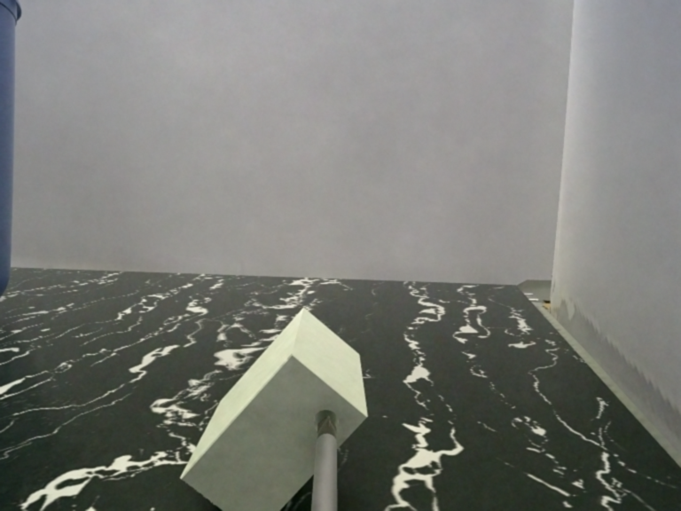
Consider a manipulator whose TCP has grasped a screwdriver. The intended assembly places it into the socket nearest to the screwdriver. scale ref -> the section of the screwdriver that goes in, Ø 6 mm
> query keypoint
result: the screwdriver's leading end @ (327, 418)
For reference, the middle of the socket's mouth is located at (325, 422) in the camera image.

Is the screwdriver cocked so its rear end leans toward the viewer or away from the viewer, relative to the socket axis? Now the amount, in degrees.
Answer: 1 degree toward
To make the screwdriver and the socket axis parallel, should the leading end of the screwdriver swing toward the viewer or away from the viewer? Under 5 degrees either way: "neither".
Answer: neither
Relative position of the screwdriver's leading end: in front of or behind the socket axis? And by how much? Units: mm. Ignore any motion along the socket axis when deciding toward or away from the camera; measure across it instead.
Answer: 2 mm in front
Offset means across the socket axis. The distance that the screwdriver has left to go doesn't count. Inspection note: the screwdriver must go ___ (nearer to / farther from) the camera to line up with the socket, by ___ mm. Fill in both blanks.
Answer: Farther from, 2 mm
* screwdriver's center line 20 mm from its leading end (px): (326, 450)
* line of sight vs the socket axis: 27 degrees
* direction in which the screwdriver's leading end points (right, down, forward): [-0.01, -0.13, 0.99]
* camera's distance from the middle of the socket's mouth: 17.1 cm
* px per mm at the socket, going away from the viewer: 2.9
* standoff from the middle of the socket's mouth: 2 mm
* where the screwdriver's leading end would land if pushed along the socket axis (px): (327, 415)
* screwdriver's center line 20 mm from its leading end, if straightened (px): (326, 451)
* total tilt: 1 degree
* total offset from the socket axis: 2 mm
